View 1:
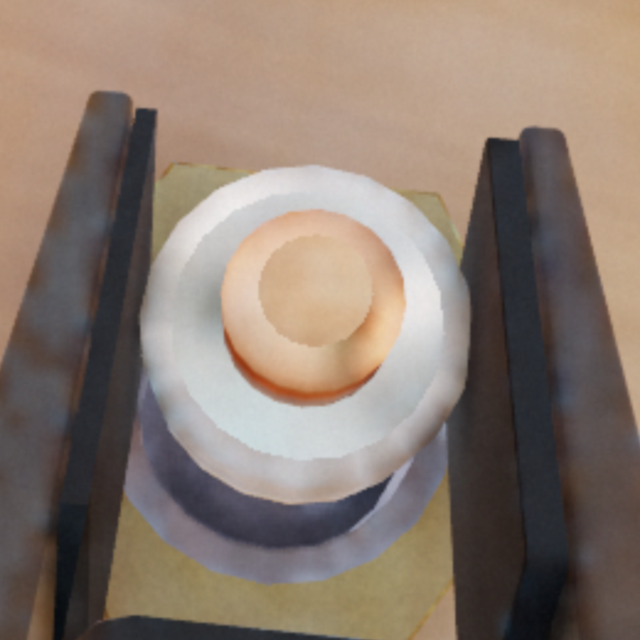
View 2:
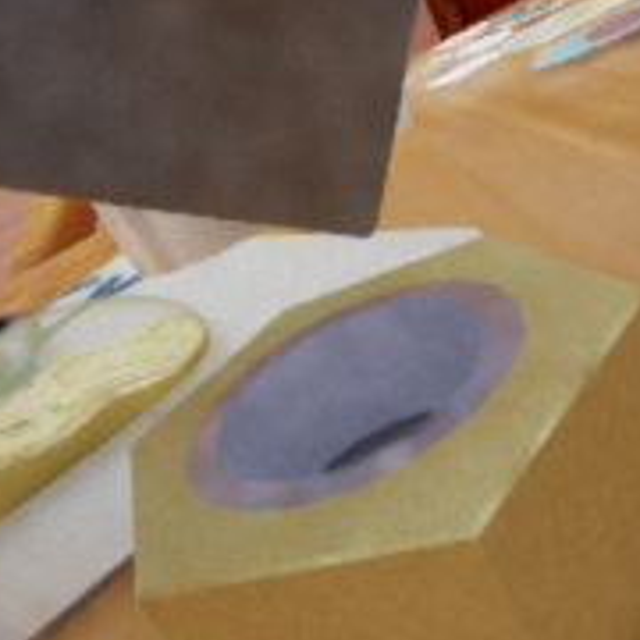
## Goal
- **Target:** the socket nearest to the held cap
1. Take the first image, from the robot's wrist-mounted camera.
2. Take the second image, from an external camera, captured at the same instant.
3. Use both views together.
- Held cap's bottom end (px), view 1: (298, 353)
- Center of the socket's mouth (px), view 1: (278, 405)
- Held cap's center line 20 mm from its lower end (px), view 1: (307, 322)
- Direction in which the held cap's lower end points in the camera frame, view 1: [0.06, 0.19, 0.98]
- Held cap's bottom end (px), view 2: (270, 191)
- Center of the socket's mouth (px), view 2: (343, 379)
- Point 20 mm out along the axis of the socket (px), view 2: (258, 225)
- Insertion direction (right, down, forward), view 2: [0.47, 0.80, 0.37]
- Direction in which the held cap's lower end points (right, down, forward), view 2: [0.49, 0.80, 0.35]
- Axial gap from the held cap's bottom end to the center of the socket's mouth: 22 mm
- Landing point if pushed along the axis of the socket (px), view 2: (365, 369)
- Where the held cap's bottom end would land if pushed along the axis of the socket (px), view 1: (285, 383)
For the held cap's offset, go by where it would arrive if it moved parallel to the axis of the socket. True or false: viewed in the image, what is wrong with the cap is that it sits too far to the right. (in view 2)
True
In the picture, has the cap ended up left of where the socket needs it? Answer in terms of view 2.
No
